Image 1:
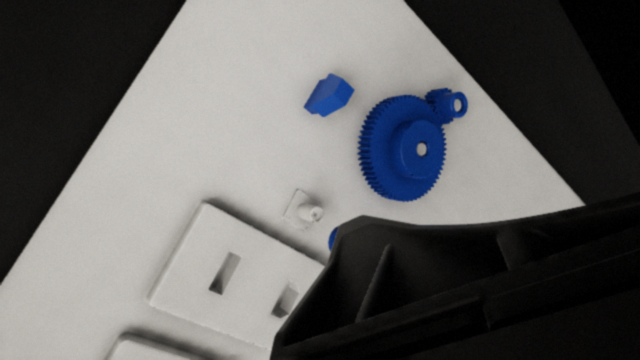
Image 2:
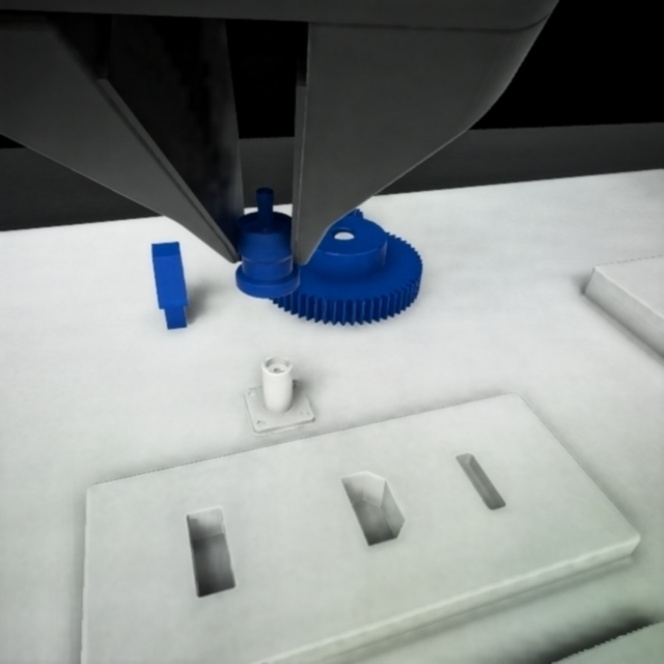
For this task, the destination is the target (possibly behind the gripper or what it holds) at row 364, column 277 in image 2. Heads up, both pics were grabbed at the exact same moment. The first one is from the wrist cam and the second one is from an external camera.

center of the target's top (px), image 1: (317, 214)
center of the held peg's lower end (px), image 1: (341, 241)
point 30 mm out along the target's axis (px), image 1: (353, 224)
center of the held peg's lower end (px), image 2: (268, 283)
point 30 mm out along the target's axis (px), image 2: (274, 269)
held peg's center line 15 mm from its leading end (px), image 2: (265, 220)
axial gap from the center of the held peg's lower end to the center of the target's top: 32.2 mm
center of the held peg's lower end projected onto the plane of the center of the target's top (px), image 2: (271, 388)
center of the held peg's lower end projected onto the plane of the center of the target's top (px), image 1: (303, 228)
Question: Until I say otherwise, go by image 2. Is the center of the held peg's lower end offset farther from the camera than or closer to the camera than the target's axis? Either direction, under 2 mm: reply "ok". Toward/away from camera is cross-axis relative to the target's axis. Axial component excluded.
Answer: closer
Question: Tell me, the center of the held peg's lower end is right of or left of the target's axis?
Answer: left
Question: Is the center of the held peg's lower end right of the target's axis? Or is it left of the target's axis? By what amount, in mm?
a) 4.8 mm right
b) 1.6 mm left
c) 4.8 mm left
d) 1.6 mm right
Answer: b
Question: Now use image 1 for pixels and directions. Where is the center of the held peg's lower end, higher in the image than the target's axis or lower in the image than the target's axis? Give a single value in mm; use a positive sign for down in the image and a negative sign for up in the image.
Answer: 8.3
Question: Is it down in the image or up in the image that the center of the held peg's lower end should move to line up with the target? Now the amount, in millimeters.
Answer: 8.3 mm up
